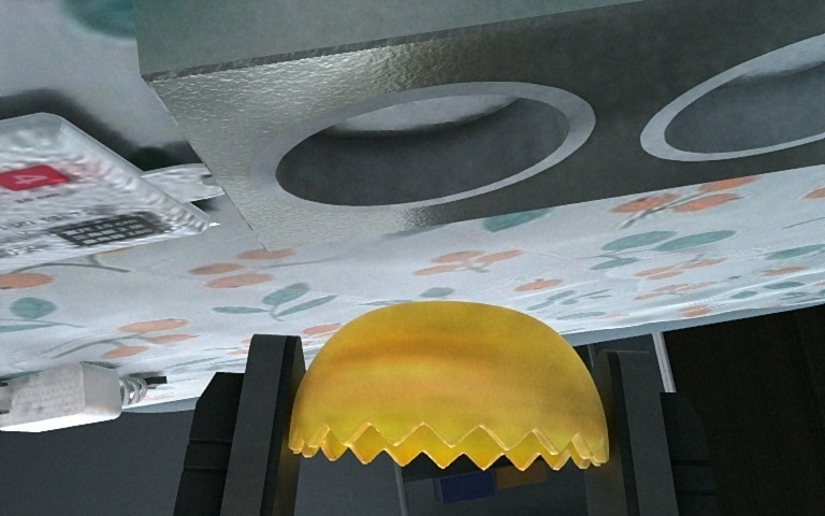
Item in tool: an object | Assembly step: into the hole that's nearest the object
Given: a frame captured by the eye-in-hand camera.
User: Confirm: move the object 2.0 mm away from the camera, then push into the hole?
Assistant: Not yet. That move goes the wrong way. Tilt the object's tail end 11.3 degrees right and 5.6 degrees away from the camera, pivoting on its leading end. Move the object 2.0 mm towards the camera. Then guide it straight in.
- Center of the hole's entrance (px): x=423, y=159
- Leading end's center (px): x=450, y=317
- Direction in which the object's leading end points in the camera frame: [0.04, -0.95, 0.30]
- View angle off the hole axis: 71.0 degrees
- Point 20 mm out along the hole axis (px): x=444, y=280
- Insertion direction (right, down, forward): [-0.16, -0.96, 0.22]
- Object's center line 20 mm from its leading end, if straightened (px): x=473, y=447
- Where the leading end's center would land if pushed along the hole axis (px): x=423, y=163
